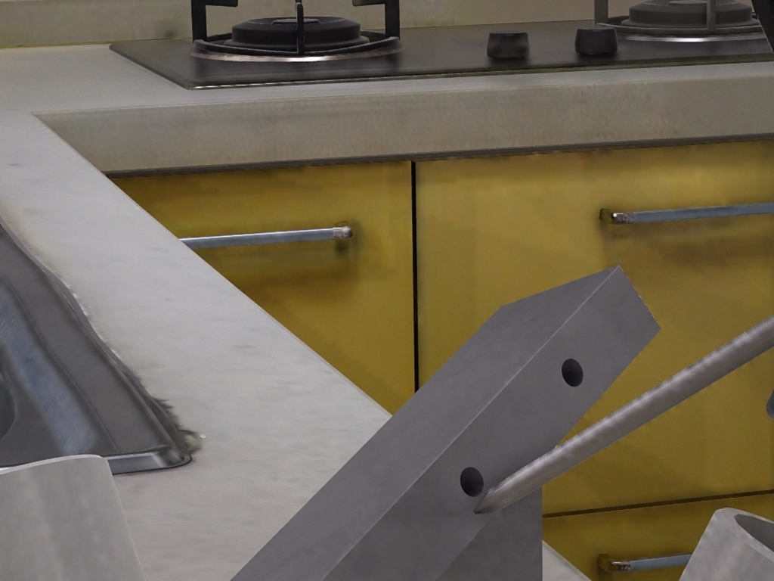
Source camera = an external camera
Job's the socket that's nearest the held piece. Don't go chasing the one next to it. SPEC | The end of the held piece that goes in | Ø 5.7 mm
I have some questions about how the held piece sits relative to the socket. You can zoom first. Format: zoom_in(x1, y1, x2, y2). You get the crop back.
zoom_in(390, 431, 540, 581)
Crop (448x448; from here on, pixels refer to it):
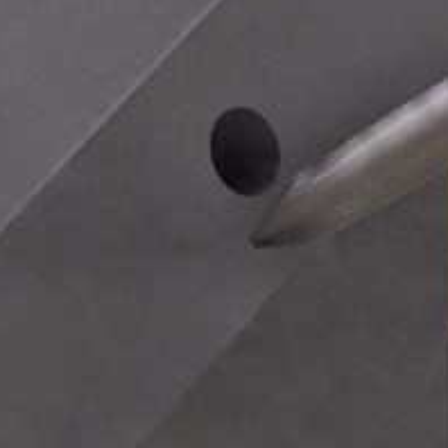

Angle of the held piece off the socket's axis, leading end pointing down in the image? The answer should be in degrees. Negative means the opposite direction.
15

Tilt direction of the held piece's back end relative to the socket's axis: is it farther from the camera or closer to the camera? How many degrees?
18° farther

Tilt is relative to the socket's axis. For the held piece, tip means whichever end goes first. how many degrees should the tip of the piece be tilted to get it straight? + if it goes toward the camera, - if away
-18°

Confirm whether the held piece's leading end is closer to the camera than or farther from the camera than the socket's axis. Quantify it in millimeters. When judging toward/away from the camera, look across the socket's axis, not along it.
3.8 mm closer

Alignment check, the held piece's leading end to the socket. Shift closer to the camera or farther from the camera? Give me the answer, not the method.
farther

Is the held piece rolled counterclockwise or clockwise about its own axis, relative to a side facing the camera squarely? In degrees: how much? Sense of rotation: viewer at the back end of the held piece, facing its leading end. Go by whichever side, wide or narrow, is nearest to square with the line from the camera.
16° counterclockwise
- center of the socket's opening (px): (245,151)
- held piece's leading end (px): (253,241)
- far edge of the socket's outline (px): (278,143)
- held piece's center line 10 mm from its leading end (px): (351,181)
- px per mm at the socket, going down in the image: 13.1
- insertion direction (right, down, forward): [-0.60, 0.23, 0.76]
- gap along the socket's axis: 2.7 mm
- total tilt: 23°
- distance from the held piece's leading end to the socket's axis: 7.8 mm
